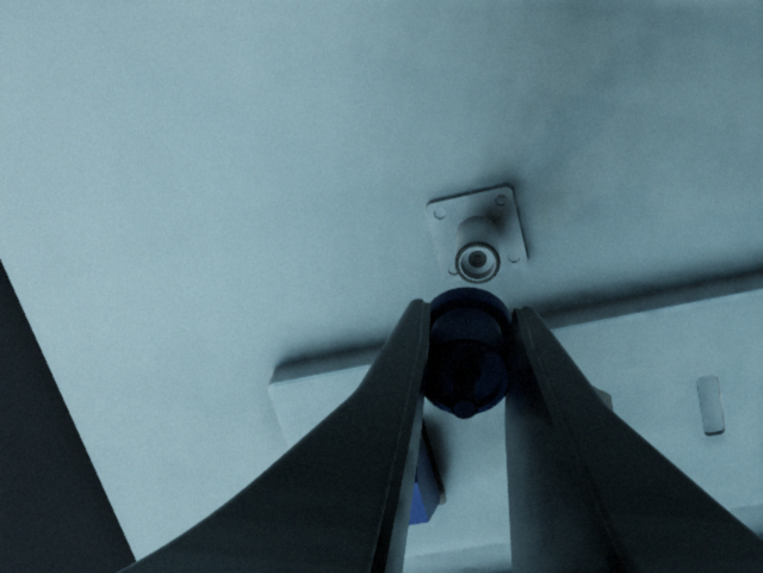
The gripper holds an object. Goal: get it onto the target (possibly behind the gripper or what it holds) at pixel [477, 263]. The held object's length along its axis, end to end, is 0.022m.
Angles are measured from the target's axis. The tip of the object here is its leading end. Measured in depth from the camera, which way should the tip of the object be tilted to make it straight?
Away from the camera

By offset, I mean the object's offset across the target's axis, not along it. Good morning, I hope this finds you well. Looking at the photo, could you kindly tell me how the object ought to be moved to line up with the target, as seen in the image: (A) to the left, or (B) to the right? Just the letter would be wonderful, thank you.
B

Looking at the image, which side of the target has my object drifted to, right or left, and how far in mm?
Left, 1.8 mm
